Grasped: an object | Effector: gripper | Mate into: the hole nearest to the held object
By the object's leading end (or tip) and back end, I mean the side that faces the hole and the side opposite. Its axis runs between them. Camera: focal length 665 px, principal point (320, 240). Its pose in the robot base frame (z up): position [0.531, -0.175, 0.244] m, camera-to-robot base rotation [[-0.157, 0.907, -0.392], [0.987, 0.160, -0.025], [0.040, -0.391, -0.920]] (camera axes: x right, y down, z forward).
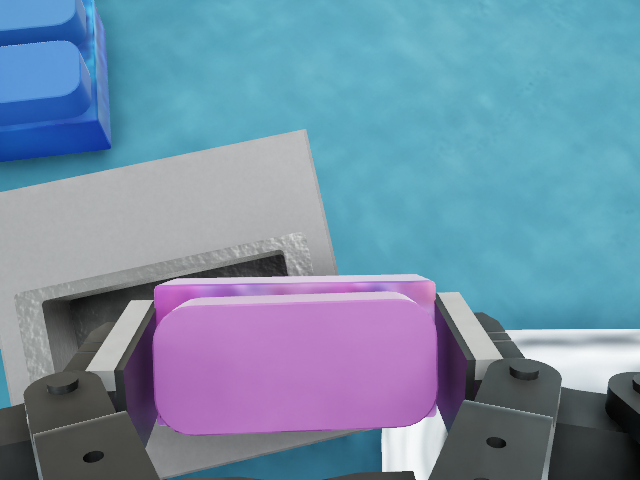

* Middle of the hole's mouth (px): (175, 336)
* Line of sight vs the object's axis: 9°
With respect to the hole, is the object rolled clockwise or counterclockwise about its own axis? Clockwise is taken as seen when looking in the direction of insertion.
Clockwise
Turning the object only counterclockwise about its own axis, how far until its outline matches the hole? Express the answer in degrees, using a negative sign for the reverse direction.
11
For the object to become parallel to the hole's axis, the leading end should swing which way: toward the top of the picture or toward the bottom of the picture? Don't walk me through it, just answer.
Down
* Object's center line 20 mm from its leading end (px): (299, 352)
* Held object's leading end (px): (297, 337)
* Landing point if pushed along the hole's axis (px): (297, 335)
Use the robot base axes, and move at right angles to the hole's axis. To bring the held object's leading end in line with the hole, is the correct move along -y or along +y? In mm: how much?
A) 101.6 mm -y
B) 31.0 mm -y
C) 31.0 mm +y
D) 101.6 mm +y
B
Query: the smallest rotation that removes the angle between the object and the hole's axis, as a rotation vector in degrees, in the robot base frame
[1, -5, 0]
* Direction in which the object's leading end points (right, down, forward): [-0.05, -0.02, 1.00]
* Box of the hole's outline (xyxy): [40, 248, 309, 426]
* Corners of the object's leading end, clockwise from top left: (172, 278), (419, 273), (420, 395), (175, 401)
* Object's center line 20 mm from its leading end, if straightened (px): (299, 343)
